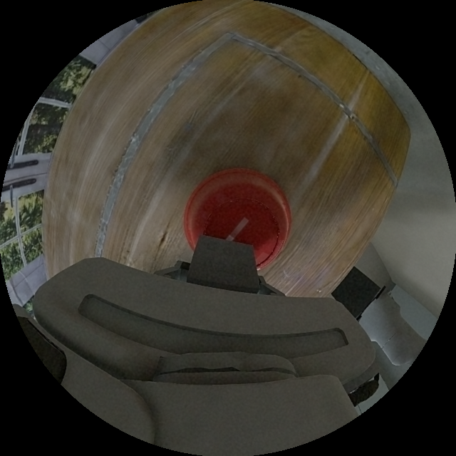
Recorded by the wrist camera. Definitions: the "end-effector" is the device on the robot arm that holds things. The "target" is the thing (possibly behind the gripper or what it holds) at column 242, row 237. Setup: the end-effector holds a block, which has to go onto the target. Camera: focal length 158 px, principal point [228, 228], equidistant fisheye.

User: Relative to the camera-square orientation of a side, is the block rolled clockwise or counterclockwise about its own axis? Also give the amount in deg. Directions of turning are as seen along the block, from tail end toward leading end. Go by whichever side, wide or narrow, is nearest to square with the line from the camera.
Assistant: 8 degrees clockwise
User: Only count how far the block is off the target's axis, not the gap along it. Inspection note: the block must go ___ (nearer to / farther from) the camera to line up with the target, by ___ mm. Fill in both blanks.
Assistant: Nearer to, 14.1 mm
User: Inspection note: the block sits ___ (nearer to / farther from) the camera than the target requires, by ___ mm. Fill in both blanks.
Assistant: Farther from, 14.1 mm
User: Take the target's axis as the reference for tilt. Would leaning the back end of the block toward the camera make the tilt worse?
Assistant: No
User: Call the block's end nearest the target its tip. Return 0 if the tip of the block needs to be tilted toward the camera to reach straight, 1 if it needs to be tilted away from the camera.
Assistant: 1
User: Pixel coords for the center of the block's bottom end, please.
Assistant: [221, 259]
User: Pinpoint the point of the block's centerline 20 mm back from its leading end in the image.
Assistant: [219, 273]
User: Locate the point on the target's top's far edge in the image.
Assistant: [243, 263]
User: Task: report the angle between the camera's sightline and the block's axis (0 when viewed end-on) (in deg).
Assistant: 43
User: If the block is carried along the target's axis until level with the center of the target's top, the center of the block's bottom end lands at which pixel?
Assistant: [221, 250]
